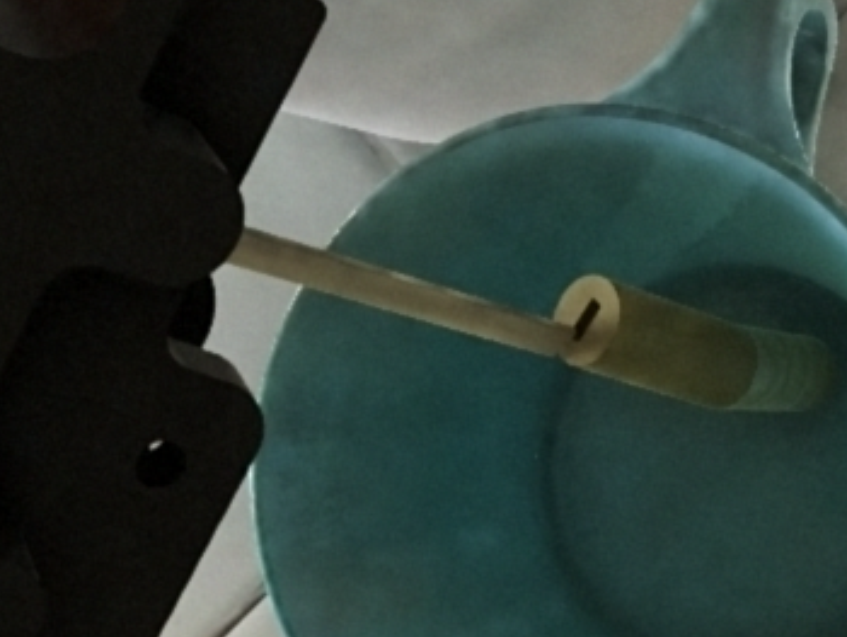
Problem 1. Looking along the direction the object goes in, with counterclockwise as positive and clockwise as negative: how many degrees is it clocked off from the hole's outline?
-15°
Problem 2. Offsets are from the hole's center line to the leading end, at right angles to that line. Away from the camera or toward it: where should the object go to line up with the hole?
Toward it
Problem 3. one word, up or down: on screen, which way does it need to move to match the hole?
up
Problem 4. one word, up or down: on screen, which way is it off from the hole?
down
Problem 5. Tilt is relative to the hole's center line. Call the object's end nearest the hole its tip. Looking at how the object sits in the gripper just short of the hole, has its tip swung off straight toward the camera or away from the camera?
Its tip has swung 2° away from the camera.
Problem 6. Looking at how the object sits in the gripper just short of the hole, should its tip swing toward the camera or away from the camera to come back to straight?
Its tip should swing 2° toward the camera.
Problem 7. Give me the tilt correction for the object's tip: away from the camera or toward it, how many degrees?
Toward the camera, 2°
